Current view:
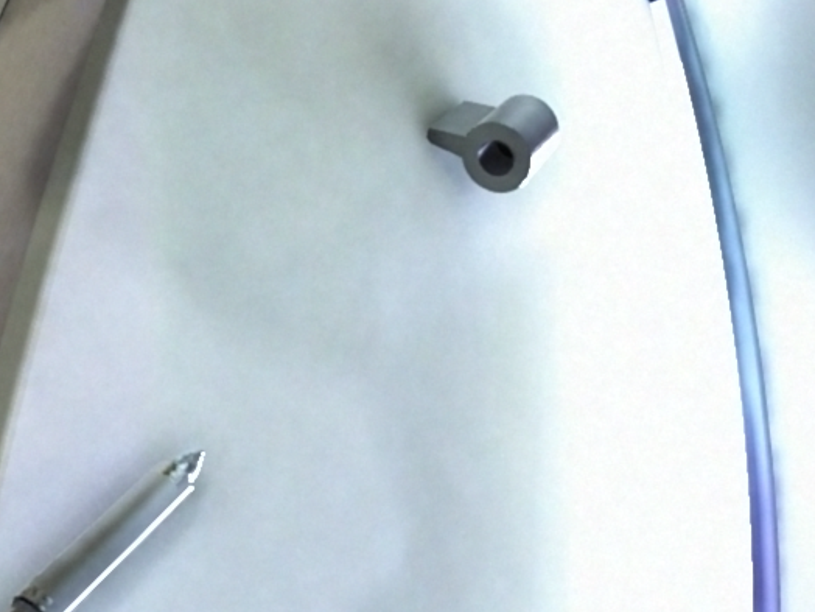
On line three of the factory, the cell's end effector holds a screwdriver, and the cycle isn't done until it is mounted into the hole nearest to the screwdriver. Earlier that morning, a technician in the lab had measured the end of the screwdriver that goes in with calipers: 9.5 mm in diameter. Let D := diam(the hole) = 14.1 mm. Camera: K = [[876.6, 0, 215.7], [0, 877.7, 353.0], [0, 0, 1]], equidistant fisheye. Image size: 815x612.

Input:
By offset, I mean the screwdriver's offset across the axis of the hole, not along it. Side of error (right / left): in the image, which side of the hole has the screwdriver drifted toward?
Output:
Left
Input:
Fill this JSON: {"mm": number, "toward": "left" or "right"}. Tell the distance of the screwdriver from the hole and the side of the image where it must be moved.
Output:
{"mm": 3.9, "toward": "right"}
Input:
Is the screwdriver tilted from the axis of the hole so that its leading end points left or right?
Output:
left
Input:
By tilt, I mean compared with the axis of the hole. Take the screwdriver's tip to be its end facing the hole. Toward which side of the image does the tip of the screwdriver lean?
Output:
Left
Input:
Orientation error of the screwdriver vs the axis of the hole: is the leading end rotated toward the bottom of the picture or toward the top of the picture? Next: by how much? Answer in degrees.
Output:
5 degrees down
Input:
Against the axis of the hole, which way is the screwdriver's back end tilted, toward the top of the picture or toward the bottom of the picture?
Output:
up
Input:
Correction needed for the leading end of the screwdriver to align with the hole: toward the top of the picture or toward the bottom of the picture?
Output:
up
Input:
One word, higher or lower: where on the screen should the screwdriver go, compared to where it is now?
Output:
higher
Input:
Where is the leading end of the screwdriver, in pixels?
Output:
(202, 451)
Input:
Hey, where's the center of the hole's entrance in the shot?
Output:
(496, 158)
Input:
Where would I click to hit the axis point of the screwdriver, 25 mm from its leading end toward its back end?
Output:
(135, 516)
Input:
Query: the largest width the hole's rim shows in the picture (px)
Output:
38
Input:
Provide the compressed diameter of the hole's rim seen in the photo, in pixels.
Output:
33
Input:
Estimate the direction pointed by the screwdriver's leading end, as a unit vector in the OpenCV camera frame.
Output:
[0.51, -0.44, 0.74]
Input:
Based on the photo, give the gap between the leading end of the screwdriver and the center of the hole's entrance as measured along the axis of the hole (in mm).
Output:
181.5
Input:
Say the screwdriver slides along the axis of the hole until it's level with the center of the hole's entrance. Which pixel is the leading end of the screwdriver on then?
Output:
(483, 171)
